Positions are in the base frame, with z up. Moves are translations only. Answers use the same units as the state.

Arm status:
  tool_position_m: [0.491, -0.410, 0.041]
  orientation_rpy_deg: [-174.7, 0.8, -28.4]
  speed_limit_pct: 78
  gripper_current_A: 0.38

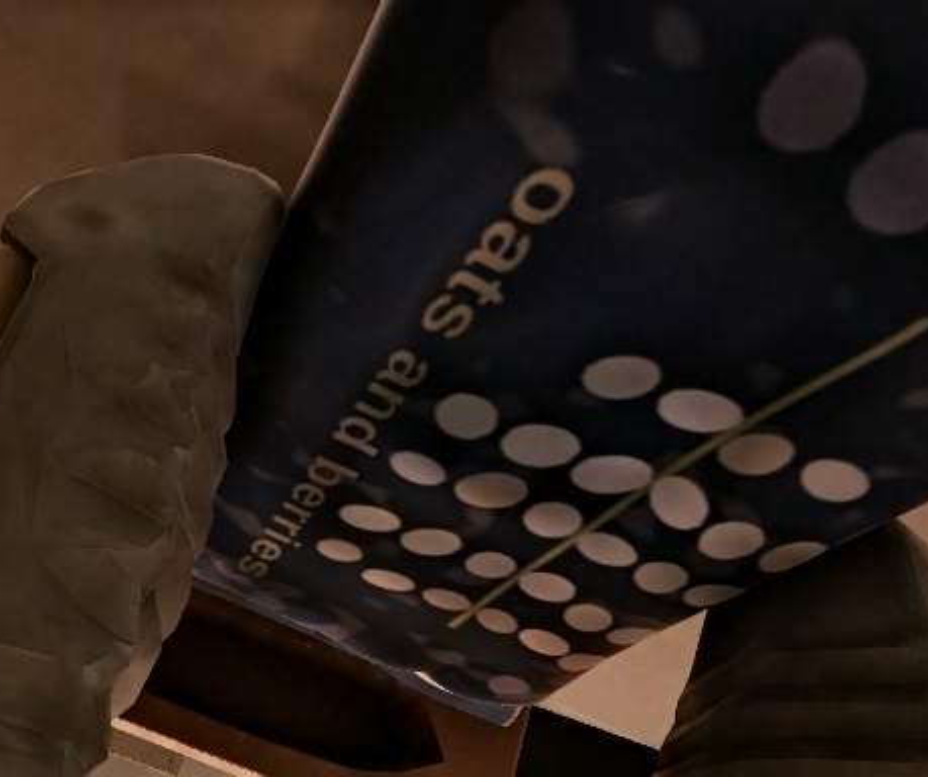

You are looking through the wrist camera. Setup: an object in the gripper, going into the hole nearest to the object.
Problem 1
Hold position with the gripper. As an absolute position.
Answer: [0.491, -0.410, 0.041]
